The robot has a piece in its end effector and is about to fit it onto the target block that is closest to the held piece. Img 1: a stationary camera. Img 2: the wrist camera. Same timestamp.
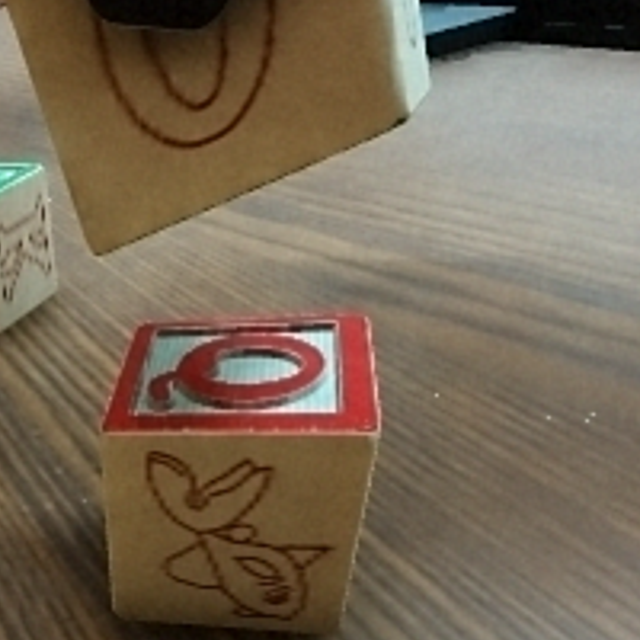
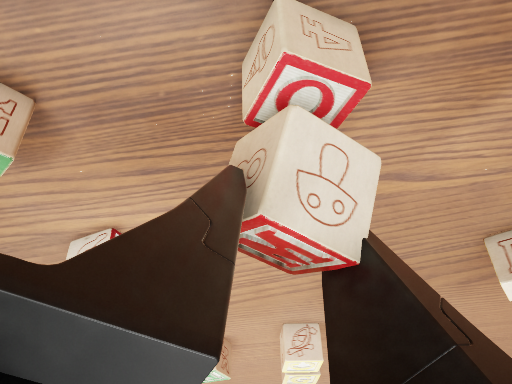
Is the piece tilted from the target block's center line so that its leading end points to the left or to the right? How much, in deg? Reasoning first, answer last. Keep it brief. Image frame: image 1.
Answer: Leading end at (263, 176)
10 mm back along its center line: (237, 69)
If it were straight, that would be at (271, 59)
The difference has a component of 33.4 px to the left
At about 10.79 px/mm, that's 33.4 / 10.79 = 3.1 mm
Its rear end leans asin(3.1 / 10) = 18° that way, so its leading end points to the right
Final answer: right, 18°
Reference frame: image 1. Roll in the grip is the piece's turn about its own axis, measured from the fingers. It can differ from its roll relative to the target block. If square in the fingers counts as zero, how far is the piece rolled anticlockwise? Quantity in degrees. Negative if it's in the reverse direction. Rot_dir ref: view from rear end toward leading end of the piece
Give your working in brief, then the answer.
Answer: Across its leading end, its midline runs from (134, 232) to (422, 105)
Square in the fingers, that would run from (129, 236) to (422, 104)
So it's rolled about 10° clockwise
Final answer: -10
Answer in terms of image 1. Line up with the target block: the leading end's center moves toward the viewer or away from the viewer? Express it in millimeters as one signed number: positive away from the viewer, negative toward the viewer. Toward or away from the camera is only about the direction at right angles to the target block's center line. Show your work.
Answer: Image 1: leading end at (263, 176), target block at (240, 367)
Image 2: leading end at (305, 149), target block at (305, 105)
Let g be the gap along the axis, d the offset away from image 1's camera, and s the offset to the right in image 1
s ≈ 1.1 mm
In image 1 it looks 19.0 mm out along the axis: 0.9 g + 0.43 d = 19.0
In image 2 it looks -1.4 mm across the axis (right is positive): -0.84 d + 0.55 s = -1.4
Solving: g = 20.0 mm, d = 2.4 mm
Final answer: -2.4
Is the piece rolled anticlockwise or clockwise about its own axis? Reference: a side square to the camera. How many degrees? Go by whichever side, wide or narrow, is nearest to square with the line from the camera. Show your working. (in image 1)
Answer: Across its leading end, its midline runs from (134, 232) to (422, 105)
Square to the camera, that would run from (128, 237) to (421, 104)
So it's rolled about 13° clockwise
Final answer: clockwise, 13°
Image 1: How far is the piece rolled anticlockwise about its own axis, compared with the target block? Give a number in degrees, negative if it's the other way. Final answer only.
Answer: -9
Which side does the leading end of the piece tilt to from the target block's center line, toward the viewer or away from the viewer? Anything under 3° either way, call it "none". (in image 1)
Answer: toward
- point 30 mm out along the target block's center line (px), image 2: (315, 182)
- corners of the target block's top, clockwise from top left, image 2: (283, 49), (375, 84), (322, 149), (240, 124)
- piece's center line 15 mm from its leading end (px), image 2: (292, 197)
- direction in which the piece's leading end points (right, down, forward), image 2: [0.27, -0.88, 0.40]
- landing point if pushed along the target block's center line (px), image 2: (299, 100)
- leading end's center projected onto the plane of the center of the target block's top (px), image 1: (250, 358)
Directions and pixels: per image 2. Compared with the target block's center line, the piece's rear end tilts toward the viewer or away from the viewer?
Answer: away
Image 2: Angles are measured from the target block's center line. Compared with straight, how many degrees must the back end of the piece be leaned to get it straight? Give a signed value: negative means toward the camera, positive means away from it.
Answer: -10°
